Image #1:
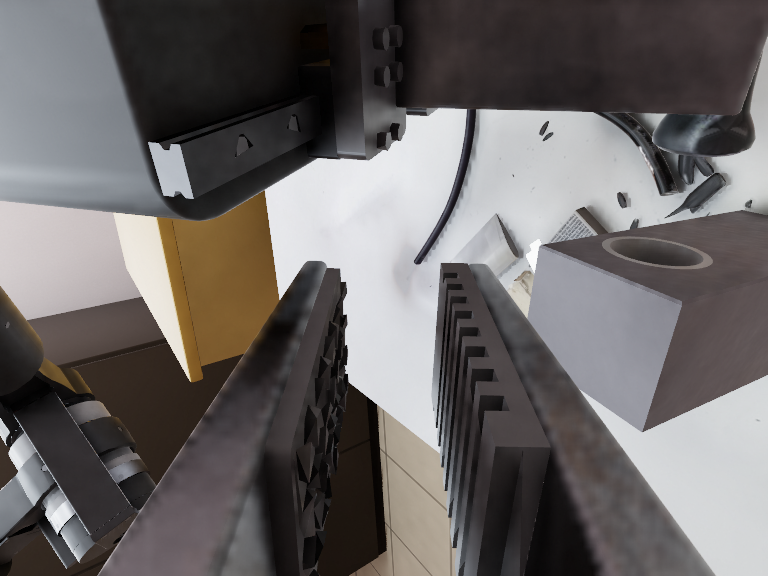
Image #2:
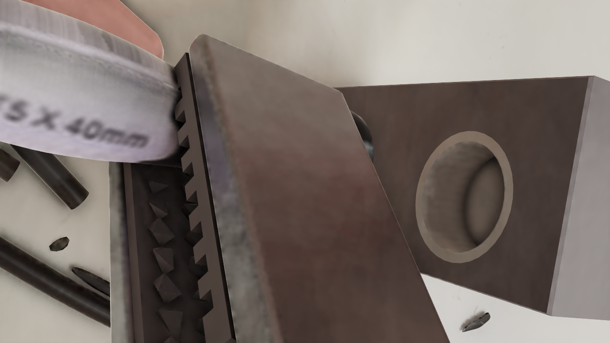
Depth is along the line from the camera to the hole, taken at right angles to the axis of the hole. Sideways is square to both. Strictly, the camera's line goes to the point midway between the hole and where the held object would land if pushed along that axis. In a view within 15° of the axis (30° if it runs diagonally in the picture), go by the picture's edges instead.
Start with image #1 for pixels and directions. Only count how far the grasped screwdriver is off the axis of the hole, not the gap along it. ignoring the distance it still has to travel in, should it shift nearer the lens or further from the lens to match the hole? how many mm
nearer the lens, 3.1 mm

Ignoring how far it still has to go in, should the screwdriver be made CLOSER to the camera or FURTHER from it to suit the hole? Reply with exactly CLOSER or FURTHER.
CLOSER

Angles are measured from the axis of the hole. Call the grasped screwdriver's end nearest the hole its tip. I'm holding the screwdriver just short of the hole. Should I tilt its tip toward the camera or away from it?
Toward the camera.

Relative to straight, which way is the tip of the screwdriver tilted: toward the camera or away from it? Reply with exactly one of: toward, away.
away

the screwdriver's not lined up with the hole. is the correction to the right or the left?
to the left

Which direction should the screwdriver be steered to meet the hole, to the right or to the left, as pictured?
It should be steered to the left.
